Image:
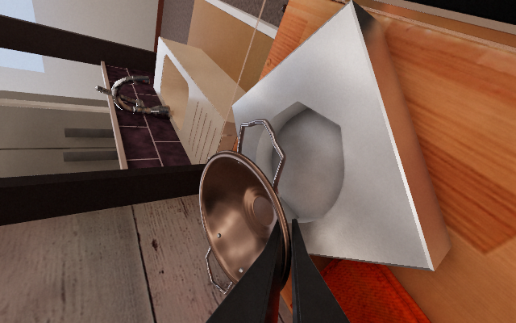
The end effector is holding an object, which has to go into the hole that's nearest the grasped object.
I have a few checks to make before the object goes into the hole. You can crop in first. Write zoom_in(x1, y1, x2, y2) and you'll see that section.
zoom_in(170, 23, 470, 323)
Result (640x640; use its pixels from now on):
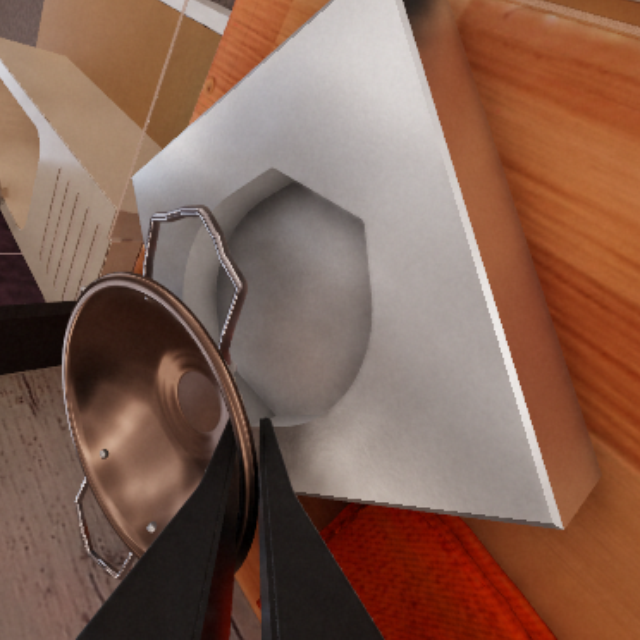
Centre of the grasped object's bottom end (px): (200, 400)
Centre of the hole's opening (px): (257, 305)
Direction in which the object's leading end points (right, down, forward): [0.76, -0.15, 0.64]
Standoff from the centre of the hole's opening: 15.1 mm
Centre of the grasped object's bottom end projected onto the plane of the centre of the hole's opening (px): (230, 393)
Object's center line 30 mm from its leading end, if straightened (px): (130, 419)
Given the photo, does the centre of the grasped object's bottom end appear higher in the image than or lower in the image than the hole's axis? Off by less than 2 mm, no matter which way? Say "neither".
Lower
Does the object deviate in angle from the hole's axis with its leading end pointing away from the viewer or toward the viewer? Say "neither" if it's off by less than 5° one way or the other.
neither
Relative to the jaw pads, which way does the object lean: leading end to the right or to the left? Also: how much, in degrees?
Right, 39.4°
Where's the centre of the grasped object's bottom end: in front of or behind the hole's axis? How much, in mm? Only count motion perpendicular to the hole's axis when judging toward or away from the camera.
Behind, 23.7 mm
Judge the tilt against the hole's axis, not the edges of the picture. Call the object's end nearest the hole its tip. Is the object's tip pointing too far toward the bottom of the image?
No
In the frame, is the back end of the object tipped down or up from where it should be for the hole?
down
